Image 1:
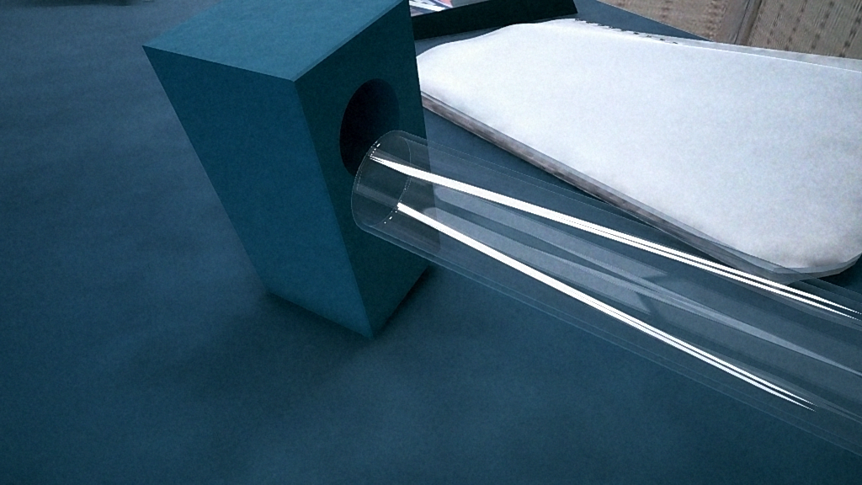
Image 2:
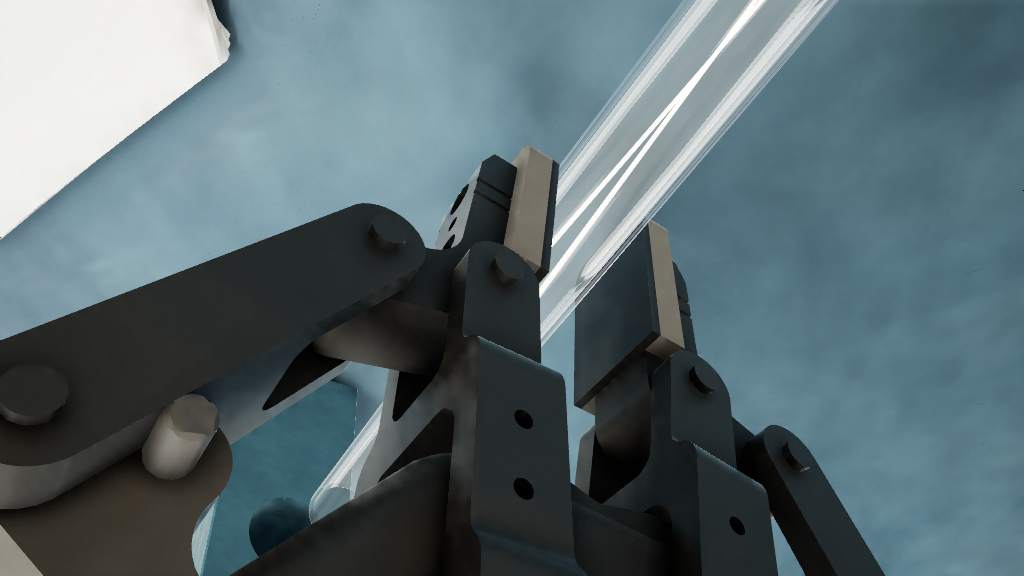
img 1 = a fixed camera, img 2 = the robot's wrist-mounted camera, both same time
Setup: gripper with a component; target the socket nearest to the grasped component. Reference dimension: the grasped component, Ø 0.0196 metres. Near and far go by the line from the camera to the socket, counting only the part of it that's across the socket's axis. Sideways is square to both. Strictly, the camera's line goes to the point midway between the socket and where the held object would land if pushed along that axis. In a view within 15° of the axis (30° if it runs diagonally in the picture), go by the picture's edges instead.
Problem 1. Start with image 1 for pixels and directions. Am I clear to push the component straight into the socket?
No. Swing the component's back end 4° toward the top of the picture, pivoting on its leading end. Move the component 8.8 mm toward the top of the picture and 6.6 mm further from the camera. Then push it straight in.

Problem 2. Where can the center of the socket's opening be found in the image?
(371, 130)

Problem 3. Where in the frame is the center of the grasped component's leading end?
(383, 181)

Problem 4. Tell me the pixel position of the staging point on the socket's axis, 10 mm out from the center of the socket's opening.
(413, 141)

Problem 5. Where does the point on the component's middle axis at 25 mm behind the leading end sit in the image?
(504, 230)

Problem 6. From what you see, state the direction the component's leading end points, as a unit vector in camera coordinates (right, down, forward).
[-0.85, -0.37, 0.37]

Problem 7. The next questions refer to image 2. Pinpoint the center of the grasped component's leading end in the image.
(344, 517)

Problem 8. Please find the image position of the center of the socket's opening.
(288, 533)

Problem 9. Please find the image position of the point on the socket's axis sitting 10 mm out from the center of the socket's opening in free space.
(303, 514)

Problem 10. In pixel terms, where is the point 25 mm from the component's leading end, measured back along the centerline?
(389, 460)

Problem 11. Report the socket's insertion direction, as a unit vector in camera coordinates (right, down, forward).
[-0.53, 0.64, 0.55]

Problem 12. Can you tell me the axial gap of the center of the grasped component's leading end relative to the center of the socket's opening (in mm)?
9.8

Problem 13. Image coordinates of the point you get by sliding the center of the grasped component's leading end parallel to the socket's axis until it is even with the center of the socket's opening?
(329, 535)

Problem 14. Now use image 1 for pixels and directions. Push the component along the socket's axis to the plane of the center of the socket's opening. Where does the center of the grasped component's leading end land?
(341, 168)
